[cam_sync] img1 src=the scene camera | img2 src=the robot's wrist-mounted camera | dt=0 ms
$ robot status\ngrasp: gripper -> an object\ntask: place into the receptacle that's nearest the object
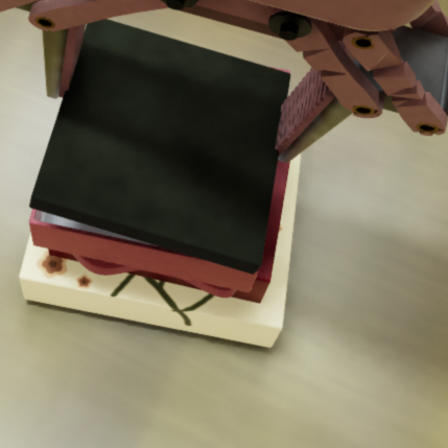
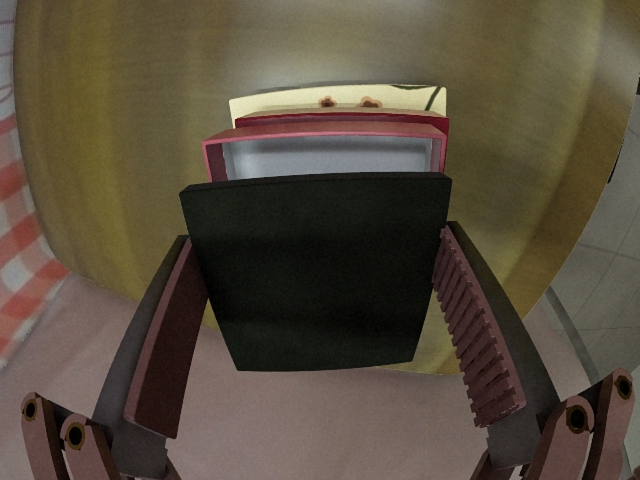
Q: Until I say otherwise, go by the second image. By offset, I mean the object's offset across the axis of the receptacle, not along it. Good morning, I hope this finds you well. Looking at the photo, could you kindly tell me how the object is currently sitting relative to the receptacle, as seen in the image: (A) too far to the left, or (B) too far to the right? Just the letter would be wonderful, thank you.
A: B
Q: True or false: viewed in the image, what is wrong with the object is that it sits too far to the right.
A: True
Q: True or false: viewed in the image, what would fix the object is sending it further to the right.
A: False
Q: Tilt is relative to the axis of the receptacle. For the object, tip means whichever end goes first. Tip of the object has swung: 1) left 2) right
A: 1
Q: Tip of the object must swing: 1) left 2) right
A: 2
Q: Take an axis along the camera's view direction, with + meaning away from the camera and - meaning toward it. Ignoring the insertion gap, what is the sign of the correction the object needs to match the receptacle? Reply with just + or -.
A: -
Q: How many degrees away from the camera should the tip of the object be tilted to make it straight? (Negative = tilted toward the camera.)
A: -6°
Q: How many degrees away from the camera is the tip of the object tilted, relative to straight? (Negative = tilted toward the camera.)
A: 6°
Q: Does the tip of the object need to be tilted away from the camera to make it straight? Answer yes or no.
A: no
